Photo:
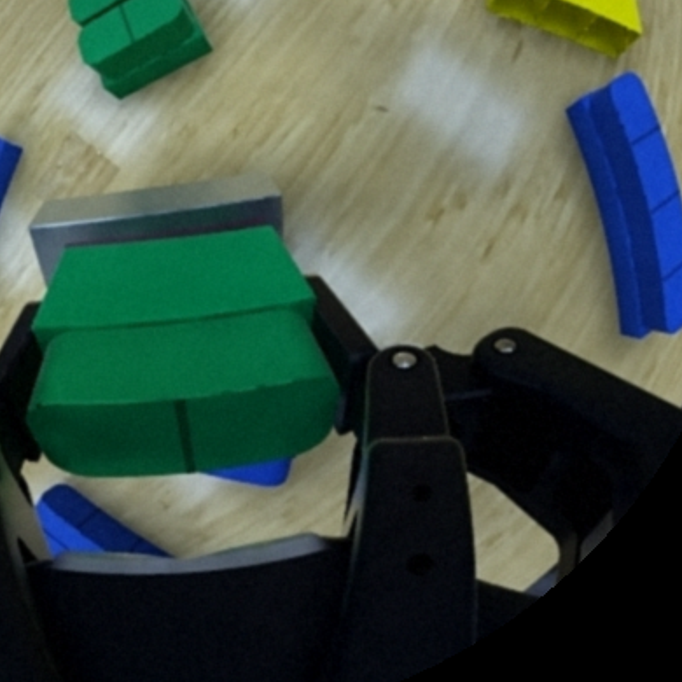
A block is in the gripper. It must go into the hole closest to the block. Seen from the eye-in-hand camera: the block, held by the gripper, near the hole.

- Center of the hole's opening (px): [171, 275]
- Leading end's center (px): [173, 282]
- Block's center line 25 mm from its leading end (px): [177, 334]
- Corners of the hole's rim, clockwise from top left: [79, 248], [252, 225], [255, 295], [97, 316]
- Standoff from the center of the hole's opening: 25 mm
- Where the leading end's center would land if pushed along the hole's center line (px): [169, 244]
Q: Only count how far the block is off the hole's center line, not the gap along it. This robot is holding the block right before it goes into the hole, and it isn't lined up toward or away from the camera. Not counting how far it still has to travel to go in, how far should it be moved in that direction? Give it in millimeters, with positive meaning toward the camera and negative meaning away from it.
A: -13 mm
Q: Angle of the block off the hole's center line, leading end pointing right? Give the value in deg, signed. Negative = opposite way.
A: 0
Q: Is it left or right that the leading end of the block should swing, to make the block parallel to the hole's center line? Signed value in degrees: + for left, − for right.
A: 0
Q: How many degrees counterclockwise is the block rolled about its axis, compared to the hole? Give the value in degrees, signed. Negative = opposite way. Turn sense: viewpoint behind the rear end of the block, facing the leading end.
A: -1
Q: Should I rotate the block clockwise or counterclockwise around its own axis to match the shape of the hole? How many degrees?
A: 1 deg counterclockwise
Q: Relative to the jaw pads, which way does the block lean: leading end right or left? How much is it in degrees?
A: 0 deg
